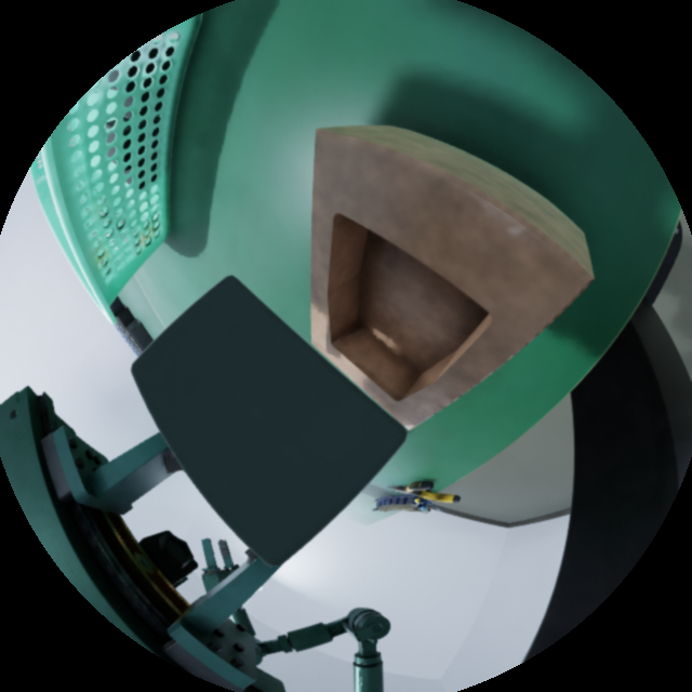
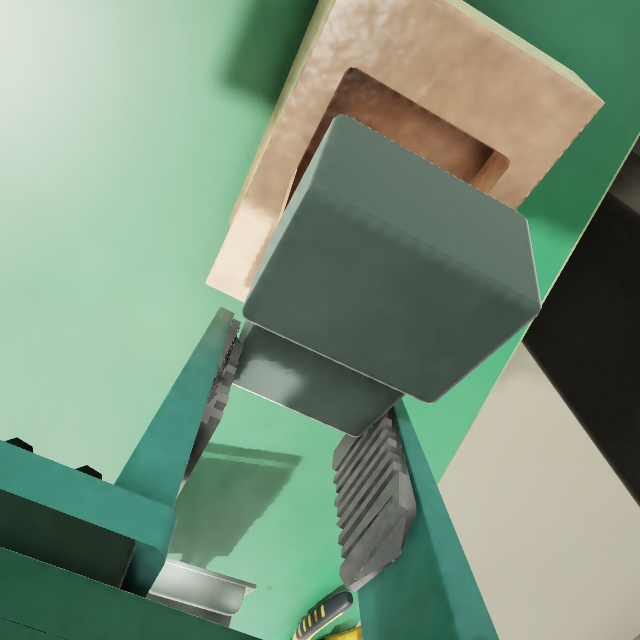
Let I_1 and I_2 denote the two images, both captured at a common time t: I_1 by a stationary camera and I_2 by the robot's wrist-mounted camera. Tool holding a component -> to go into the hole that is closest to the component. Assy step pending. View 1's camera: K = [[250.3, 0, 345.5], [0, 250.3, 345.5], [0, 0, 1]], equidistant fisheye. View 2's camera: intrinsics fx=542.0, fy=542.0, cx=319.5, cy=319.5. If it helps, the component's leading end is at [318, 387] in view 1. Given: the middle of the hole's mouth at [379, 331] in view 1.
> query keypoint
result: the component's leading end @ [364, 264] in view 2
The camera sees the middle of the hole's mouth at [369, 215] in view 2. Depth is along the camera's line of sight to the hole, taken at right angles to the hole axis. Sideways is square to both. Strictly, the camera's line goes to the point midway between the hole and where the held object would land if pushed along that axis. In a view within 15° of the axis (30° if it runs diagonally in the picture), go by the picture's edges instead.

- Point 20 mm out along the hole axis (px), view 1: [336, 370]
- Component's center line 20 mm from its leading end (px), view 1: [266, 438]
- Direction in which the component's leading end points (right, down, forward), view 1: [0.68, -0.66, 0.33]
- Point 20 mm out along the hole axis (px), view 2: [364, 250]
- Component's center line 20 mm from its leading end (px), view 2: [353, 321]
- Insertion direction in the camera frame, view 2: [0.13, -0.60, 0.79]
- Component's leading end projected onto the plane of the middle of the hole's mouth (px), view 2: [371, 214]
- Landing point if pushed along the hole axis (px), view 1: [380, 330]
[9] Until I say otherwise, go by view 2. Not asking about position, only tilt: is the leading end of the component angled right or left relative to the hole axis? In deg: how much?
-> 2.0° right
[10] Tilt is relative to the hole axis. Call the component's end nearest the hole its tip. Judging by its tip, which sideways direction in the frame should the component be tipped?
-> Left
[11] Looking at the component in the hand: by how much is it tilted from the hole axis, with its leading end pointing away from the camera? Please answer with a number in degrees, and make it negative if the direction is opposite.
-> -7.2
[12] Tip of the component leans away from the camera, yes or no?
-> No
